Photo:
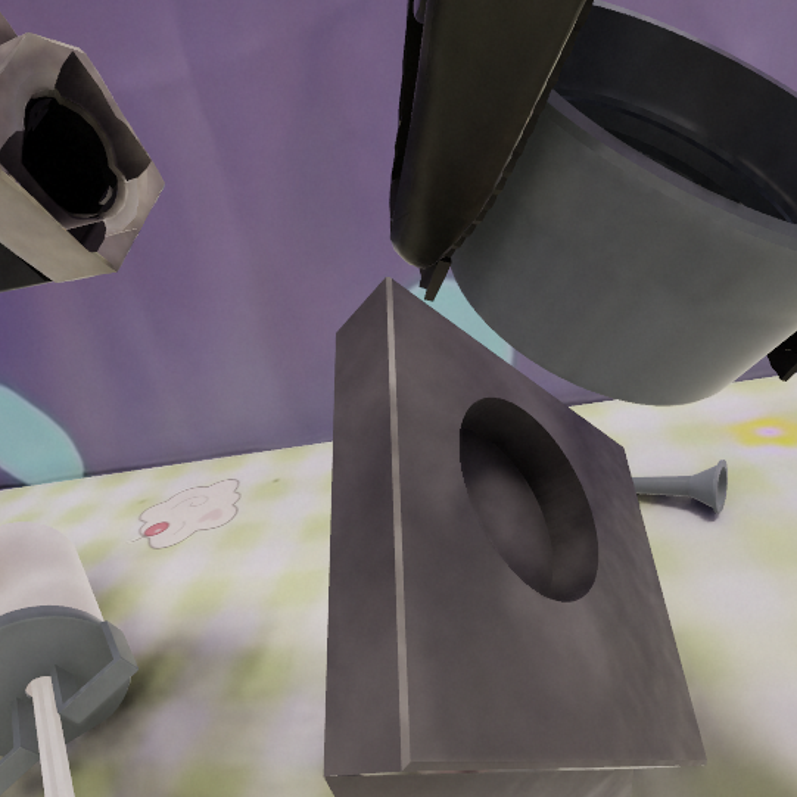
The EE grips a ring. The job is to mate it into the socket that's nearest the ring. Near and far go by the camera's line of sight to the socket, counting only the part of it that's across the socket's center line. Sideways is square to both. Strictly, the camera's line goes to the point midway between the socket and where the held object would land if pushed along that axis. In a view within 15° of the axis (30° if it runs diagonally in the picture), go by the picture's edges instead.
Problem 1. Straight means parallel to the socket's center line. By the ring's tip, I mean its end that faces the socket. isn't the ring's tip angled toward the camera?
no

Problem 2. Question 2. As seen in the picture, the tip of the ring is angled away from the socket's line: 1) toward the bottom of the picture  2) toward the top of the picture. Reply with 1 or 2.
1

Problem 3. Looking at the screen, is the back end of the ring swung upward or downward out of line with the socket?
upward

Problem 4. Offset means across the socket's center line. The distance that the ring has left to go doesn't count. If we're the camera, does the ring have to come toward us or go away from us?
away from us

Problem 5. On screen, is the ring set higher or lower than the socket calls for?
higher

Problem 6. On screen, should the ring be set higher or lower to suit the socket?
lower

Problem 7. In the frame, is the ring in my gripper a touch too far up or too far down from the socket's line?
up
